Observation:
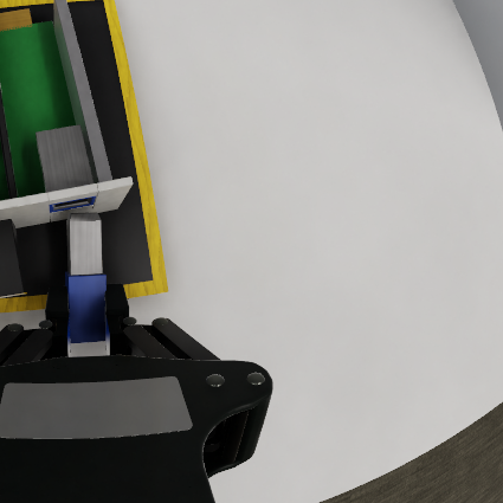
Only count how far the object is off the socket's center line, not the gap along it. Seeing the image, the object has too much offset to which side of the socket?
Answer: The right

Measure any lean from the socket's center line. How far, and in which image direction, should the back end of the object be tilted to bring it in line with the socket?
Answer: 10.2° to the right

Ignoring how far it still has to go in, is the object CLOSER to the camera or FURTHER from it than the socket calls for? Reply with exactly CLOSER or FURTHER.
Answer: FURTHER

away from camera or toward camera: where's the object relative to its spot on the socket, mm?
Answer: away from camera, 6.1 mm

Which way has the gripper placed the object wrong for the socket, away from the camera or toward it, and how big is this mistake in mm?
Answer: Away from the camera, 6.1 mm.

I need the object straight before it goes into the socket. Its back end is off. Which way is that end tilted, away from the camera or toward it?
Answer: Away from the camera.

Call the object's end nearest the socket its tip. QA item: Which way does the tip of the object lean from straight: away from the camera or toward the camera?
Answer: The tip leans 12.3° toward the camera.

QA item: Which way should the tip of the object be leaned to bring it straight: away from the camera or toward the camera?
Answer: The tip should be leaned 12.3° away from the camera.
